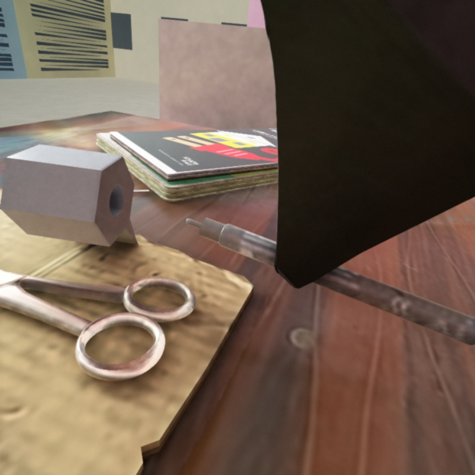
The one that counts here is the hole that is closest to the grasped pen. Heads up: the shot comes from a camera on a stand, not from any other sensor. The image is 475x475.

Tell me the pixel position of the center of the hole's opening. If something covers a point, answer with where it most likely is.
[116, 201]
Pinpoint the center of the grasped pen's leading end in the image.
[186, 220]
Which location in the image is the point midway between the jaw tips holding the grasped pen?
[279, 253]
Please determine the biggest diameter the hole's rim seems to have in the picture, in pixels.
32 px
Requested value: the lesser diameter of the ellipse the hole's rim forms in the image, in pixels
14 px
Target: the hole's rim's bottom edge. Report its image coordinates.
[114, 216]
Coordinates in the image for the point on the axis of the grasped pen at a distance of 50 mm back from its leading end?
[303, 266]
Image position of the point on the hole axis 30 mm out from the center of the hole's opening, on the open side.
[187, 211]
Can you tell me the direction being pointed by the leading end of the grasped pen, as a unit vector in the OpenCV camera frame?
[-0.91, -0.35, 0.21]
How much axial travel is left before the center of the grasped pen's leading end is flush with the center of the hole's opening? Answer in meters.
0.0304 m
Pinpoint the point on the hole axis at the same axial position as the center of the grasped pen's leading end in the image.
[188, 211]
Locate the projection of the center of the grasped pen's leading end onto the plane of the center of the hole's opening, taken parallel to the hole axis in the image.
[114, 210]
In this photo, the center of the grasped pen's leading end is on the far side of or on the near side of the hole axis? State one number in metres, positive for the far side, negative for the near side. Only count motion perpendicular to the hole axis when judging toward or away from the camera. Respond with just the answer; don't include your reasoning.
-0.0015
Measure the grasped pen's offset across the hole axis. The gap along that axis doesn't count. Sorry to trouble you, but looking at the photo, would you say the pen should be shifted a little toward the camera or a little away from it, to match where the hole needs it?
away
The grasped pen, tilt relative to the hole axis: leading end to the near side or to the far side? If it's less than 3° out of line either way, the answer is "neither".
Far side
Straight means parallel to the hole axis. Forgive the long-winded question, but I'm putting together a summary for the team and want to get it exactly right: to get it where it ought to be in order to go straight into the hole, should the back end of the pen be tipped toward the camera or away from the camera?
Away
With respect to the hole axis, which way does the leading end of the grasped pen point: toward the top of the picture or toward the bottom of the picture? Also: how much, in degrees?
Up, 12°
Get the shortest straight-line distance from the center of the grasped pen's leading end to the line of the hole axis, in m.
0.0040 m
